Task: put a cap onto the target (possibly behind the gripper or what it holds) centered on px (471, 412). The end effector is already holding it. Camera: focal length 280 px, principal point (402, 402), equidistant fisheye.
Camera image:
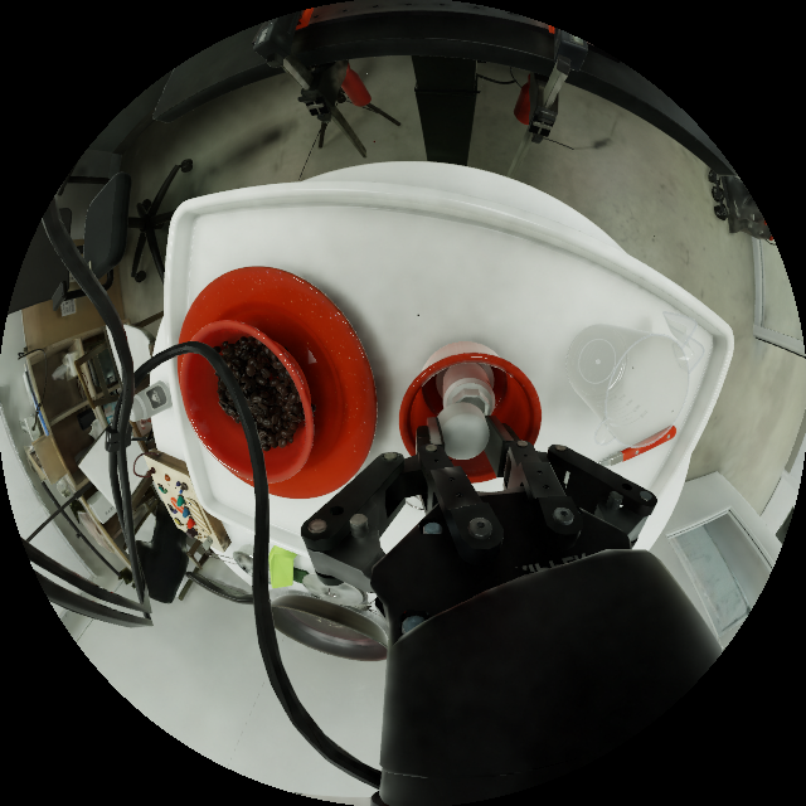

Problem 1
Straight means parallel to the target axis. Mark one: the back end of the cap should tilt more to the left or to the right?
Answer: left

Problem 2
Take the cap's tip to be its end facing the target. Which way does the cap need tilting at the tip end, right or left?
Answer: Right

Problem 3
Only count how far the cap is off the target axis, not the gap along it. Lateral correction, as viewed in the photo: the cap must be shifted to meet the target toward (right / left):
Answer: Right

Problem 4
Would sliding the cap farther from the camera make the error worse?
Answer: Yes

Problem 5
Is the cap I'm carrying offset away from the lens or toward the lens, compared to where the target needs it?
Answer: It's offset away from the lens.
